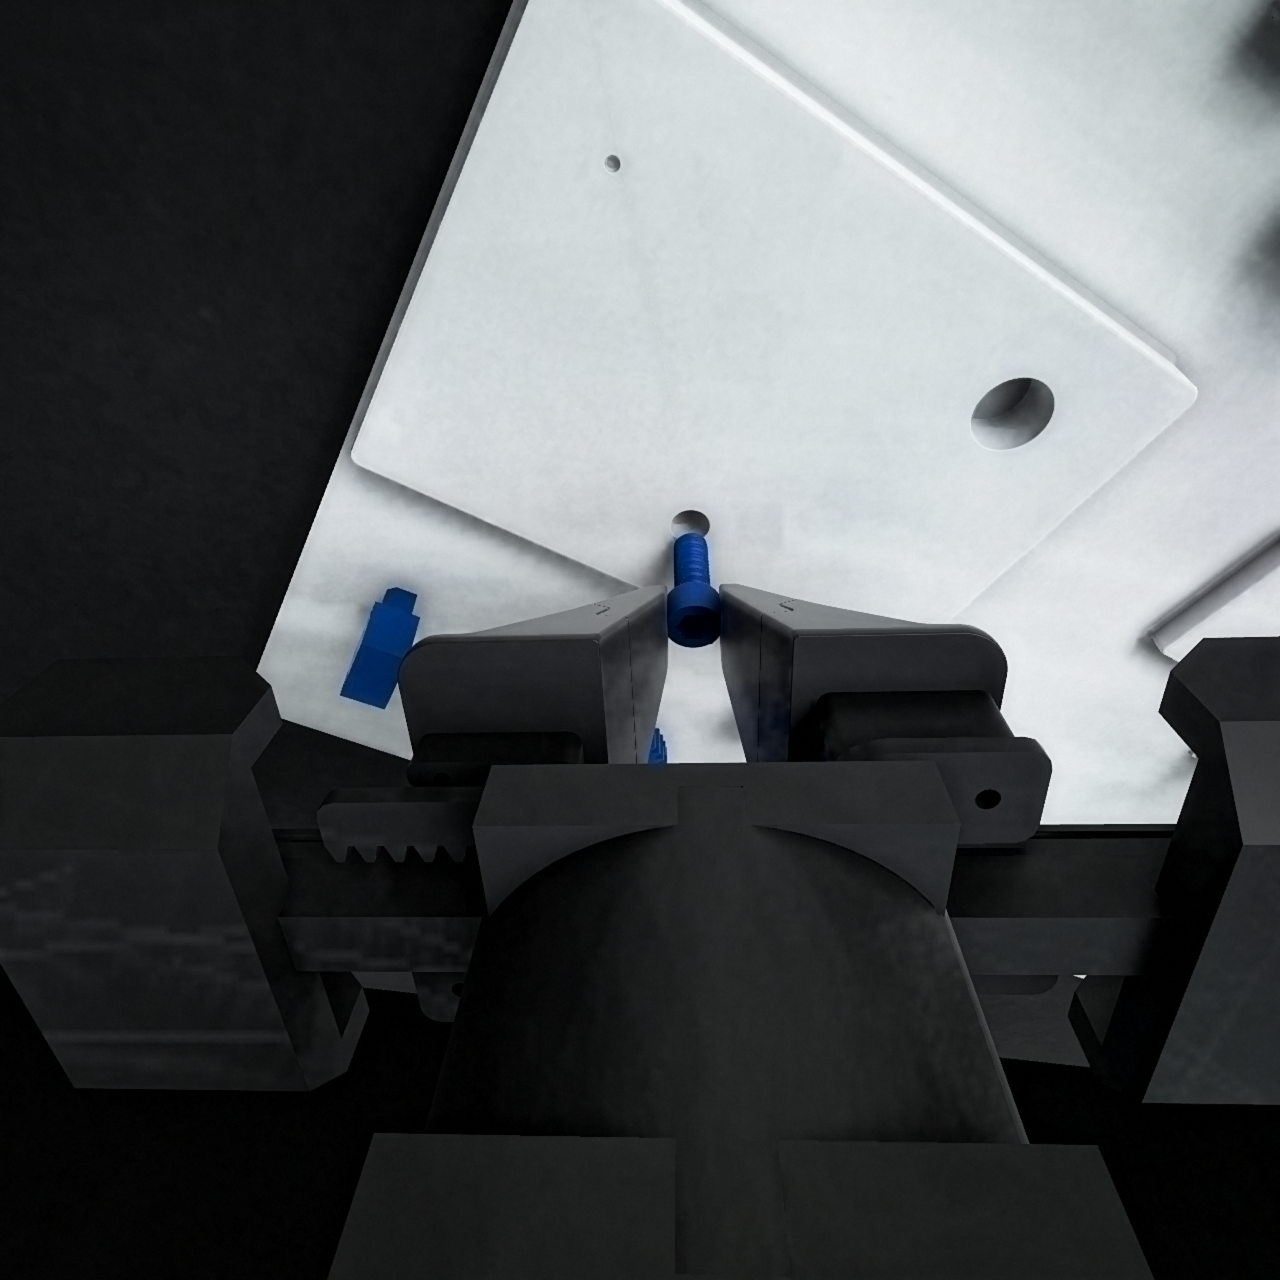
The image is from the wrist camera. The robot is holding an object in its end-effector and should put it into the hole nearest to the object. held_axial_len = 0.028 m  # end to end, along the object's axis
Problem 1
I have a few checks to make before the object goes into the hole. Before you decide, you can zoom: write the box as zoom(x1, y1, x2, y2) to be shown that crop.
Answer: zoom(620, 480, 770, 630)
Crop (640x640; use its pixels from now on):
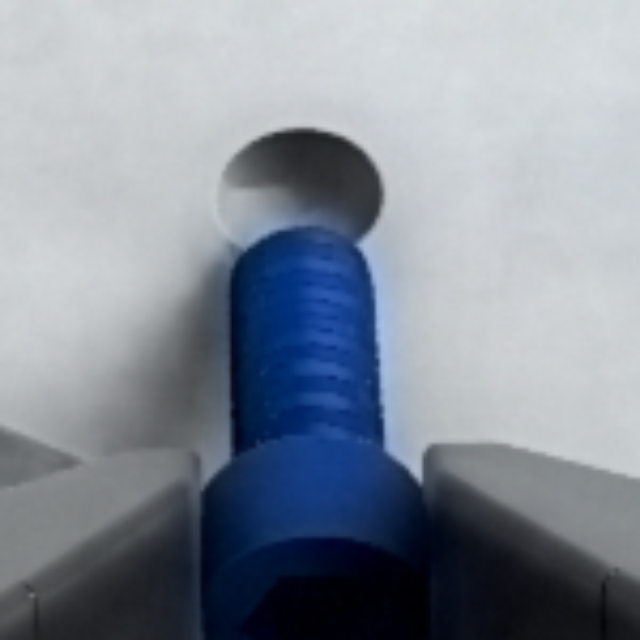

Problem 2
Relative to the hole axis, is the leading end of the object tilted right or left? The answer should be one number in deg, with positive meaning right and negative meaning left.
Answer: 1.1

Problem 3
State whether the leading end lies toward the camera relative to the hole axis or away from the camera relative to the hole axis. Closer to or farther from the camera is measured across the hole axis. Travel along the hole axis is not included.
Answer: away
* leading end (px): [300, 284]
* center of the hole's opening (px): [298, 199]
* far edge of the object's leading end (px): [305, 341]
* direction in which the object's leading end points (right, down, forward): [0.02, -0.69, 0.72]
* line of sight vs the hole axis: 36.2°
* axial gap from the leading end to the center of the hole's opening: 1.9 mm
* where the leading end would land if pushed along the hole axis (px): [299, 263]
